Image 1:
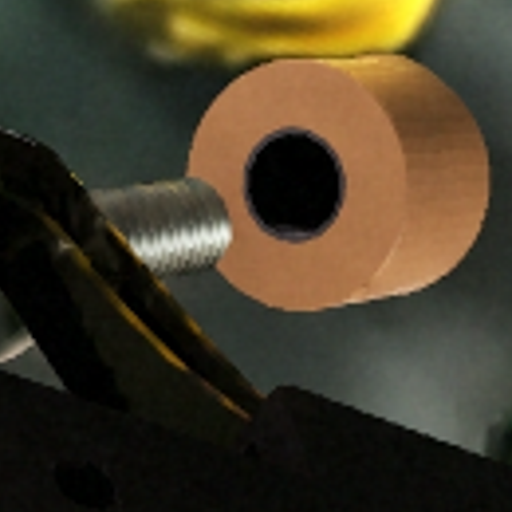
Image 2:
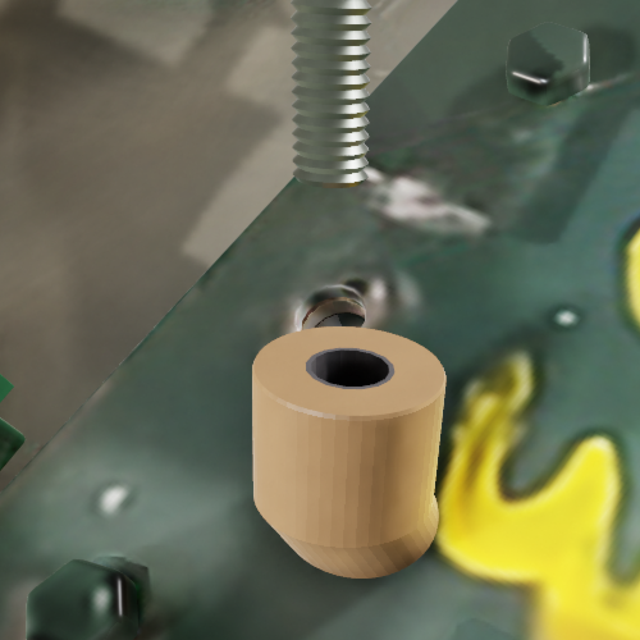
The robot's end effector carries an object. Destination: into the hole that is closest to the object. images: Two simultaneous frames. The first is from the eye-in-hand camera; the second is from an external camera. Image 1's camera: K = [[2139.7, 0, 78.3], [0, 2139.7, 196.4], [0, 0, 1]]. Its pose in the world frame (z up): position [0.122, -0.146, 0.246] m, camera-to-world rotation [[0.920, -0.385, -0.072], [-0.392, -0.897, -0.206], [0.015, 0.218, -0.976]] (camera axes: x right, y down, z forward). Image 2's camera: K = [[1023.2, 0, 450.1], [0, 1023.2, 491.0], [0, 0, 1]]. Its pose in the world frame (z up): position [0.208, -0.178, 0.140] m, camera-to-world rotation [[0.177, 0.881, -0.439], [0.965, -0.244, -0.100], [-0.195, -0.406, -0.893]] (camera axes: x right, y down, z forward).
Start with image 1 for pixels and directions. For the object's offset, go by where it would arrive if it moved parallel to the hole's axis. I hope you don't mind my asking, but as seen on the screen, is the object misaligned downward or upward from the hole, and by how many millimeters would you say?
Downward, 3 mm
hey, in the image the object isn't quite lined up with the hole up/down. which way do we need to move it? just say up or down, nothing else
up
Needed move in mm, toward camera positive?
-3 mm
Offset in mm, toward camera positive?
3 mm
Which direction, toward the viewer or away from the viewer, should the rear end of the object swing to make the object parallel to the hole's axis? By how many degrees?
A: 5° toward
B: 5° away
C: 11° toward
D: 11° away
A
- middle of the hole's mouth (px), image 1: x=293, y=185
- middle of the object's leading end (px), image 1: x=195, y=224
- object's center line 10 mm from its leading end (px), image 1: x=133, y=235
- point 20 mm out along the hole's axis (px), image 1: x=200, y=192
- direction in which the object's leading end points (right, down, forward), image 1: [0.62, -0.09, 0.78]
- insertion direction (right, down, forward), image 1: [0.55, -0.04, 0.83]
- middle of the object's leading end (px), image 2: x=330, y=180
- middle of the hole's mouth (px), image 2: x=350, y=367
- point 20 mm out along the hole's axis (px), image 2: x=357, y=231
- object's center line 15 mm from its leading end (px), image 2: x=331, y=49
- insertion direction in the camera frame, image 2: [-0.10, 0.82, 0.56]
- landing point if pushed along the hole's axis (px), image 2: x=324, y=375
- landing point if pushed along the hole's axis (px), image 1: x=323, y=211
